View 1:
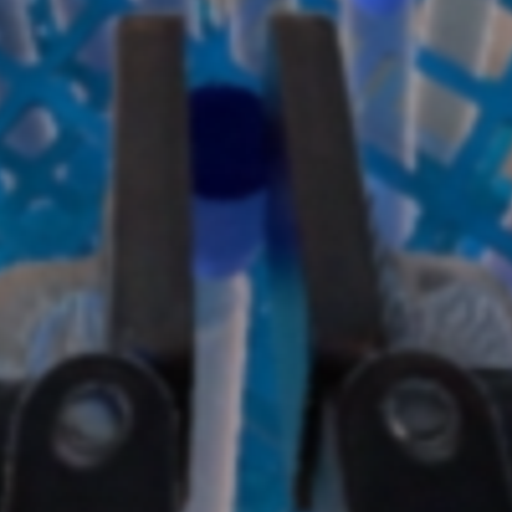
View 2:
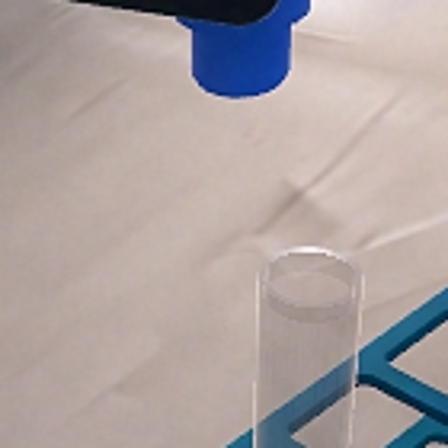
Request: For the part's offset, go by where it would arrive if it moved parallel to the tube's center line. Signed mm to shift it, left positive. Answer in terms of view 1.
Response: 1 mm
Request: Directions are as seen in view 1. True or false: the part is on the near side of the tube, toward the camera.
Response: True
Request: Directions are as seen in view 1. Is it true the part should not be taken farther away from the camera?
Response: No
